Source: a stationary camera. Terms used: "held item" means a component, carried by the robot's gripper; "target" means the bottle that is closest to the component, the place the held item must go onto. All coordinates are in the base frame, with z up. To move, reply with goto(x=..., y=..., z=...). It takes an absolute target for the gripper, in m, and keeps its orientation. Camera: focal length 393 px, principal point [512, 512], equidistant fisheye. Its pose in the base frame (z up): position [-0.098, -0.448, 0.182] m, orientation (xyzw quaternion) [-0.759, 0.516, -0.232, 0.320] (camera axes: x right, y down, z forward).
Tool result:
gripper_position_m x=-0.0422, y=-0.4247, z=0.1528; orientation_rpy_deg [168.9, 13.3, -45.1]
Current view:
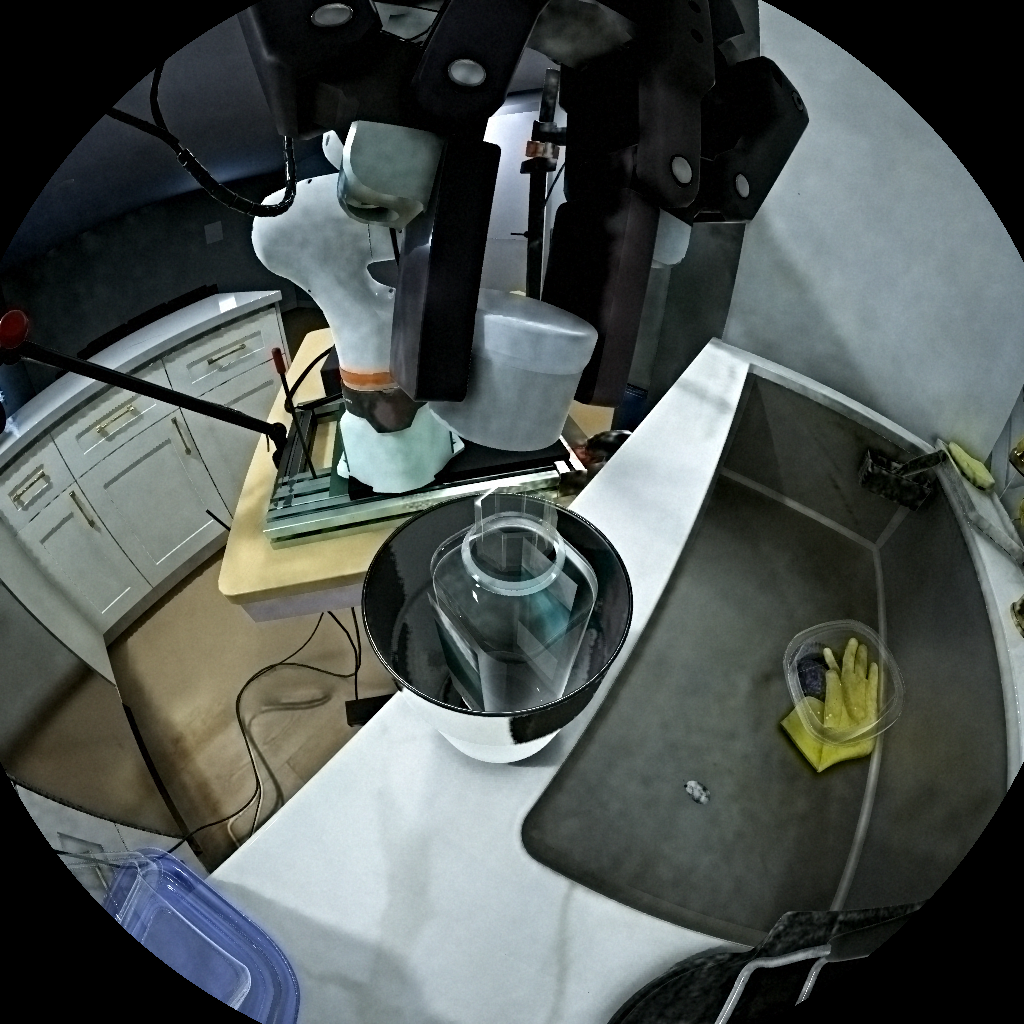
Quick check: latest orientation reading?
[168.9, 13.3, -45.1]
